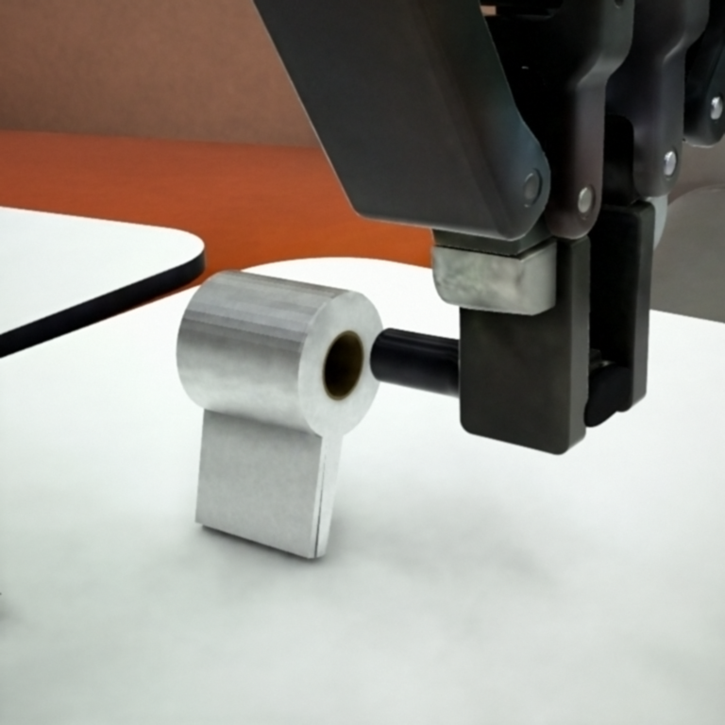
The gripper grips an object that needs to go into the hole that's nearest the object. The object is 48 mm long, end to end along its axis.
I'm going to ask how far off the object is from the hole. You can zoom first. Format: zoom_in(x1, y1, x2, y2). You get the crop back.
zoom_in(280, 240, 500, 460)
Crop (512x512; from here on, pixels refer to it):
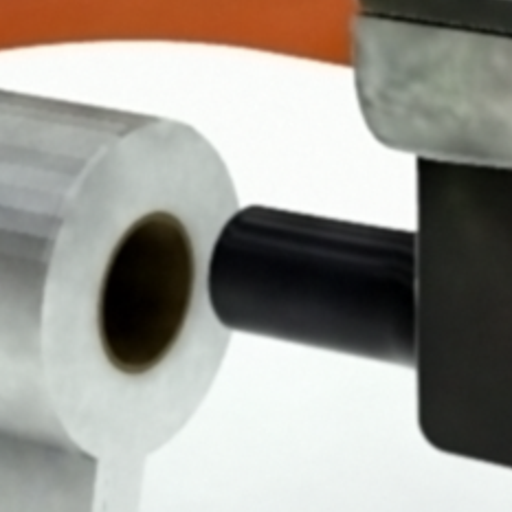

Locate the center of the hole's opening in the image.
x=147, y=293

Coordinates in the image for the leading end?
x=242, y=267

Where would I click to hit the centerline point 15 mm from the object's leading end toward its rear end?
x=396, y=297

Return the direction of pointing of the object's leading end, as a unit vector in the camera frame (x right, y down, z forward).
[-0.81, -0.16, 0.56]

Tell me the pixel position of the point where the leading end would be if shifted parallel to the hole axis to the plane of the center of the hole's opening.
x=132, y=244

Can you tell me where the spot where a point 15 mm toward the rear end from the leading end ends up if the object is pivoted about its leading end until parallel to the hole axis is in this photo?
x=397, y=298

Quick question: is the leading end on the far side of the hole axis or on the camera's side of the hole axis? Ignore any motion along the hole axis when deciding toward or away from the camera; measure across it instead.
Camera's side

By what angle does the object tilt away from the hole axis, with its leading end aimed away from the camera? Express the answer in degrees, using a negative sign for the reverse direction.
1

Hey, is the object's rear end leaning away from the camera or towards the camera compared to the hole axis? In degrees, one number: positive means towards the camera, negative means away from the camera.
1

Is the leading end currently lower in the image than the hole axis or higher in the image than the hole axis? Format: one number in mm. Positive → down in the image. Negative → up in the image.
-3.8
